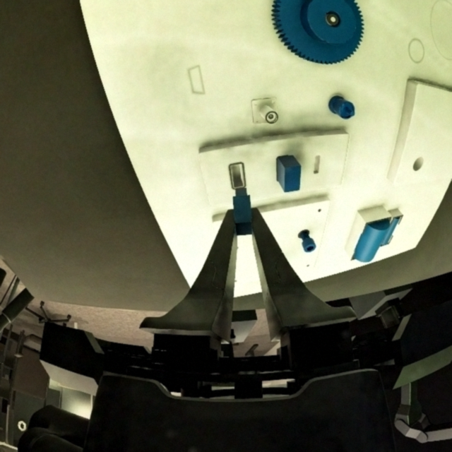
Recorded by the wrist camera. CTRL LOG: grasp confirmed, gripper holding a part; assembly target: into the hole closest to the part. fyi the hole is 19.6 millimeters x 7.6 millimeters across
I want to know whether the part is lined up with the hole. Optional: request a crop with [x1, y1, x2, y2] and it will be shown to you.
[190, 120, 320, 250]
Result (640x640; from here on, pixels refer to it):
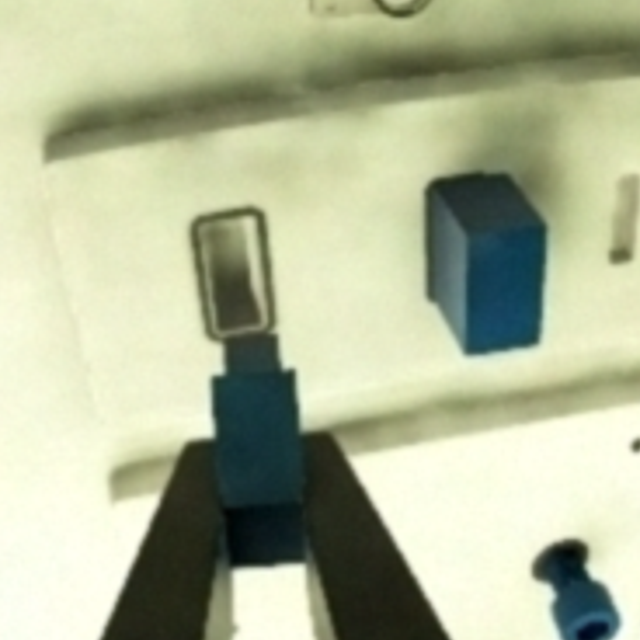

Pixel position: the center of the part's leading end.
(257, 394)

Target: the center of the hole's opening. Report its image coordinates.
(234, 277)

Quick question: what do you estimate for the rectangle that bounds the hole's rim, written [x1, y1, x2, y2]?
[201, 217, 265, 333]

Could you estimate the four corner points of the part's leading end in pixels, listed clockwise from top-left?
(222, 337), (278, 332), (289, 447), (237, 451)

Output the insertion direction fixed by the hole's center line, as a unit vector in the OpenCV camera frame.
[-0.12, -0.69, 0.71]

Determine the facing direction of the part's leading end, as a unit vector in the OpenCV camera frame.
[0.01, -0.69, 0.72]

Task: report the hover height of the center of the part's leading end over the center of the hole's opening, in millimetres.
31.7

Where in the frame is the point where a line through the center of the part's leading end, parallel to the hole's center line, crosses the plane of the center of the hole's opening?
(218, 266)

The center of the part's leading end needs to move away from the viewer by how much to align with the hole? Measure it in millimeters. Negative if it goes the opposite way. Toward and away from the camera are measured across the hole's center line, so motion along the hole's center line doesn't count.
2.8

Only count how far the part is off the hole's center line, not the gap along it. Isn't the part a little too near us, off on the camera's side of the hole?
Yes

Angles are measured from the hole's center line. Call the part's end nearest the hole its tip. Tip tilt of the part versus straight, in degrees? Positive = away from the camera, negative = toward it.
+2°

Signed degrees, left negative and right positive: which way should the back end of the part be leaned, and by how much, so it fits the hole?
+8°

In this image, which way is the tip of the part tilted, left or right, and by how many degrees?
Right, 8 degrees

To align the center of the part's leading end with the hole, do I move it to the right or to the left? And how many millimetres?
1.8 mm right

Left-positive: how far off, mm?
1.8 mm

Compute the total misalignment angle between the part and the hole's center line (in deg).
8
